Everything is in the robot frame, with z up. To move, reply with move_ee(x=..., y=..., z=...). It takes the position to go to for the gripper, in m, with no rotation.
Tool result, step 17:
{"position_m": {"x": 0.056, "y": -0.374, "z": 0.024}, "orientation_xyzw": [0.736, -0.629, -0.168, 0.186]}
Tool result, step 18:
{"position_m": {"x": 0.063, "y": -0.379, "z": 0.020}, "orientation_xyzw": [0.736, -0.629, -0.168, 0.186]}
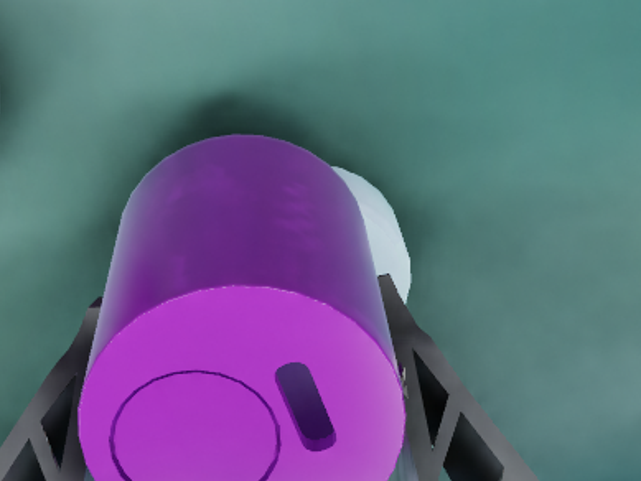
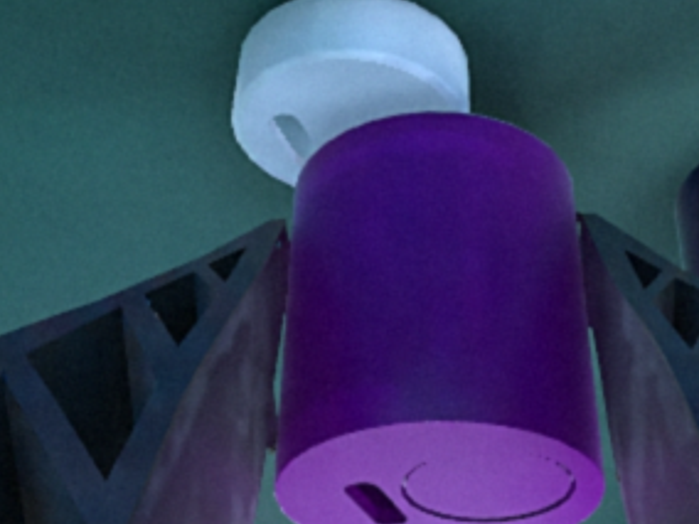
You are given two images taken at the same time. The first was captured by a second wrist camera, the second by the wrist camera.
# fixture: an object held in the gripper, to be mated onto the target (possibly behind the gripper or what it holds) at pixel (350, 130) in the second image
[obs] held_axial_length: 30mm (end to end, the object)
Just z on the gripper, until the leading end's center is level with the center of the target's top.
move_ee(x=0.063, y=-0.379, z=0.017)

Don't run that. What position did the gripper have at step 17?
{"x": 0.056, "y": -0.374, "z": 0.024}

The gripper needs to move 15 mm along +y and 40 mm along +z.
move_ee(x=0.063, y=-0.364, z=0.060)
